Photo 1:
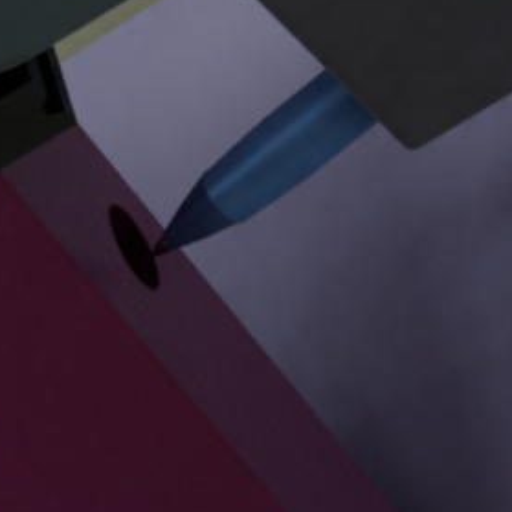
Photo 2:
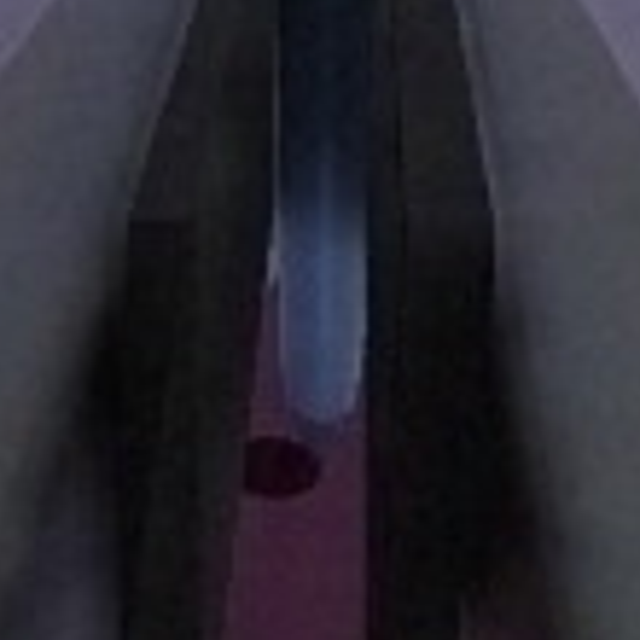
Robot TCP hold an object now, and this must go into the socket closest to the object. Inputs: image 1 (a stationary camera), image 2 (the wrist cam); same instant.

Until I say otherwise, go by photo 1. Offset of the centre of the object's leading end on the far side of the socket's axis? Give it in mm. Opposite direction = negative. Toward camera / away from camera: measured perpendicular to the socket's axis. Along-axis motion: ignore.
-5

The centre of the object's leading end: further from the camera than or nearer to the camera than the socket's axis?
nearer
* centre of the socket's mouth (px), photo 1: [134, 247]
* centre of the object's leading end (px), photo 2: [318, 465]
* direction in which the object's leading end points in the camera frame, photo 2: [0.00, 0.79, 0.61]

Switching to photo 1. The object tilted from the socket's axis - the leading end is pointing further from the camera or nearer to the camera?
further
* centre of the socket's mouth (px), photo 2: [272, 466]
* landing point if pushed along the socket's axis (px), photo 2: [316, 488]
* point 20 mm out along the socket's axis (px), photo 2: [285, 277]
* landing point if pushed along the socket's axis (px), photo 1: [129, 267]
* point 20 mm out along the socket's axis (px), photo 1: [319, 147]
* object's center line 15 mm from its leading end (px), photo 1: [272, 157]
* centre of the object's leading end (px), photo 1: [152, 255]

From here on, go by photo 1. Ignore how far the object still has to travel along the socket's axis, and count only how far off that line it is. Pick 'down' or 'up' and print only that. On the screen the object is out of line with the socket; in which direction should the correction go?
up

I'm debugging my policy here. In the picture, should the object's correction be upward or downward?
Upward
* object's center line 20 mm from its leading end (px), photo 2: [318, 300]

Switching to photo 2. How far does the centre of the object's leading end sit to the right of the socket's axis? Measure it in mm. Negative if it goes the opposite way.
4

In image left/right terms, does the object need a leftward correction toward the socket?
Yes

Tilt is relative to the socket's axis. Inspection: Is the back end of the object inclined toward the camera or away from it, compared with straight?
The back end is inclined 12° toward the camera.

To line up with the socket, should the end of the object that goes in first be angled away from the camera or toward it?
toward
